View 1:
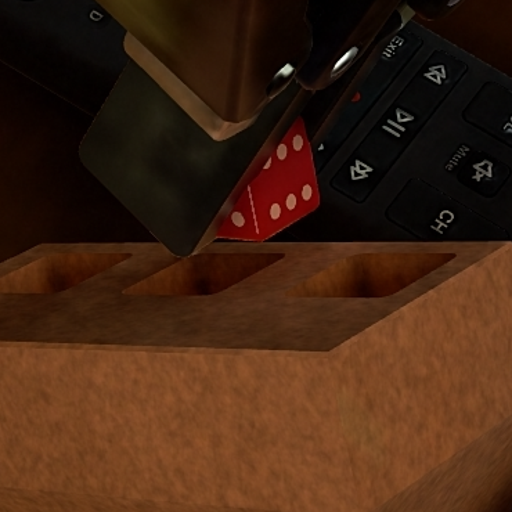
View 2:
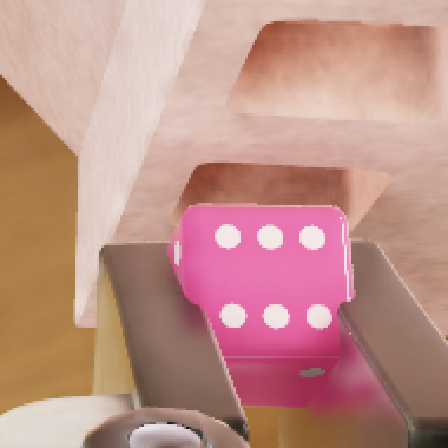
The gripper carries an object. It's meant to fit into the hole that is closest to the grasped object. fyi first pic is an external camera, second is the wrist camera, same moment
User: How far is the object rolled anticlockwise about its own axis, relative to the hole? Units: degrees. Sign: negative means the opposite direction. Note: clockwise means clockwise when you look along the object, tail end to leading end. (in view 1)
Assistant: -1
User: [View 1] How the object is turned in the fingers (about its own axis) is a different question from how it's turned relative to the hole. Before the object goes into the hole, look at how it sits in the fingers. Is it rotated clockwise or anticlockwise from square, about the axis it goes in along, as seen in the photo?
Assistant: It's rotated clockwise from square.
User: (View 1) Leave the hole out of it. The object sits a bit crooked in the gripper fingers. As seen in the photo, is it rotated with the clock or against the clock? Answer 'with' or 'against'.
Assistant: with
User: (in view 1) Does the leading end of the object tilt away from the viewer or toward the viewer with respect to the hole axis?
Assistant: away
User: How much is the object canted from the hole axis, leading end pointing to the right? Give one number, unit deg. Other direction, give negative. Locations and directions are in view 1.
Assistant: -1
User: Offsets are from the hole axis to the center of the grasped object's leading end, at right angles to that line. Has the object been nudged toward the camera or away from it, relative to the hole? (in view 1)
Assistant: Toward it
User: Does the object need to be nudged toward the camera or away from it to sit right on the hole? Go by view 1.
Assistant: Away from it
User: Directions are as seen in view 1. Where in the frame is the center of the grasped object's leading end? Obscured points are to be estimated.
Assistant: [254, 223]
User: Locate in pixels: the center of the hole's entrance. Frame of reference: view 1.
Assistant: [203, 273]
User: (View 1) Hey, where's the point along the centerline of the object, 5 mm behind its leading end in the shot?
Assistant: [247, 188]
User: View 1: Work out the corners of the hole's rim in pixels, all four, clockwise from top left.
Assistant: [115, 294], [194, 253], [292, 253], [213, 295]
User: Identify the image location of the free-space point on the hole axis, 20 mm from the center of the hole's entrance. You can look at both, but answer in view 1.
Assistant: [172, 131]
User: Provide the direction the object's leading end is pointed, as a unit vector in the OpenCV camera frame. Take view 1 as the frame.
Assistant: [0.19, 0.94, 0.29]
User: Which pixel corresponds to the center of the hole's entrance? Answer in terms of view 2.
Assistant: [275, 201]
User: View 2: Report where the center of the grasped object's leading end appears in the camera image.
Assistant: [248, 232]
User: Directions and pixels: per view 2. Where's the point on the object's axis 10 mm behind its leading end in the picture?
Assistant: [256, 340]
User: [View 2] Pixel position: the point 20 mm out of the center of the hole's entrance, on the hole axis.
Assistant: [277, 413]
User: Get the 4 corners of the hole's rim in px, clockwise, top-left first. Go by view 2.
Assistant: [197, 160], [397, 171], [346, 238], [165, 228]
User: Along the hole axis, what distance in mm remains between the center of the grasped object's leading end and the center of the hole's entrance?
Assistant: 6 mm
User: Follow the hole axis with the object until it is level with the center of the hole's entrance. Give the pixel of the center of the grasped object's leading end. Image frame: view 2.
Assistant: [248, 169]
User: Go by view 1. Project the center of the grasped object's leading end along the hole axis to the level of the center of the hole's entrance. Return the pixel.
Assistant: [263, 264]
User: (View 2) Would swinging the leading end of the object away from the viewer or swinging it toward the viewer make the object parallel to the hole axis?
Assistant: toward
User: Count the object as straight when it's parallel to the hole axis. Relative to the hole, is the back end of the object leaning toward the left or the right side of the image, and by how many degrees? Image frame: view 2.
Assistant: Toward the right side, 4 degrees
